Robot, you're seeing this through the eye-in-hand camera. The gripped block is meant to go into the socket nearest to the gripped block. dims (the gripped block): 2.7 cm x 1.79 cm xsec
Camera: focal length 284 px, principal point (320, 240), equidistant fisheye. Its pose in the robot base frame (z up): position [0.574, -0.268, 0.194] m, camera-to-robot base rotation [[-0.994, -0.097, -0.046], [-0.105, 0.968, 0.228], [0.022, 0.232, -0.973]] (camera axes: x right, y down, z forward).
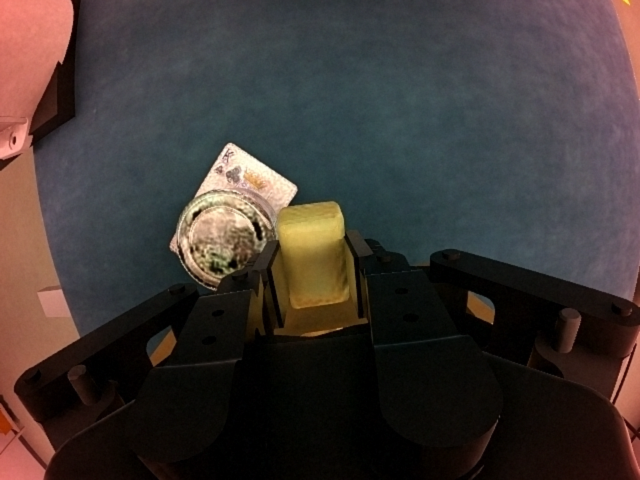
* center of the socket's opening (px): (328, 341)
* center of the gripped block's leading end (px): (320, 298)
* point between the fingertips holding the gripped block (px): (315, 262)
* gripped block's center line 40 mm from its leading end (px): (308, 215)
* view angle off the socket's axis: 56°
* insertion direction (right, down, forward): [0.14, 0.96, 0.23]
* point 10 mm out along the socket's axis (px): (325, 322)
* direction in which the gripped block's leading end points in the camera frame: [0.12, 0.91, 0.39]
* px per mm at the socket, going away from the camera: 1.2
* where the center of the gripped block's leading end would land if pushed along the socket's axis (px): (325, 327)
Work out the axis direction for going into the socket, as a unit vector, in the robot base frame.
[-0.24, 0.97, 0.00]
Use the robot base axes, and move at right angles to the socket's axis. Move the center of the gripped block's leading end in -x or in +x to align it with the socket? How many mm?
-x, 0.7 mm
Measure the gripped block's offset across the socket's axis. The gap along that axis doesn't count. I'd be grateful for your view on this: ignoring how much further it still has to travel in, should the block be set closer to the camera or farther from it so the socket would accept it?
closer
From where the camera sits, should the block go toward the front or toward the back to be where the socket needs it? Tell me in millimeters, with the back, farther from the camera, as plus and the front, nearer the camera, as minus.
-11.8 mm
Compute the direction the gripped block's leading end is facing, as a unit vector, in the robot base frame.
[-0.23, 0.96, -0.17]
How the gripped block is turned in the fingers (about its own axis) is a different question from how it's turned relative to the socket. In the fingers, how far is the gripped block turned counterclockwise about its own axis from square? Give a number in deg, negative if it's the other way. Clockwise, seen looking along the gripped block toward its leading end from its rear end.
1
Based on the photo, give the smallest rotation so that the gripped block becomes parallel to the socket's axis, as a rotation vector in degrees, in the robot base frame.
[9, 2, 1]
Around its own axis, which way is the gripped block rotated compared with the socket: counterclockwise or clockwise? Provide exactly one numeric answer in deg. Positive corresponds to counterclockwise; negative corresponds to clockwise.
-1
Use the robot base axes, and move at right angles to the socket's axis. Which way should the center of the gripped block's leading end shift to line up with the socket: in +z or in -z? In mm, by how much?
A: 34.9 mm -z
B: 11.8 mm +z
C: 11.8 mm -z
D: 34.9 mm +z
B
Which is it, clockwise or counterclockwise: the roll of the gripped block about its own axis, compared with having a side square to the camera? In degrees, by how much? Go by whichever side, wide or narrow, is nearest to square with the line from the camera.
clockwise, 1°
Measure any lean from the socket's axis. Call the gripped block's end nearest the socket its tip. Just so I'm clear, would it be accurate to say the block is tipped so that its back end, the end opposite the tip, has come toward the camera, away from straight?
Yes
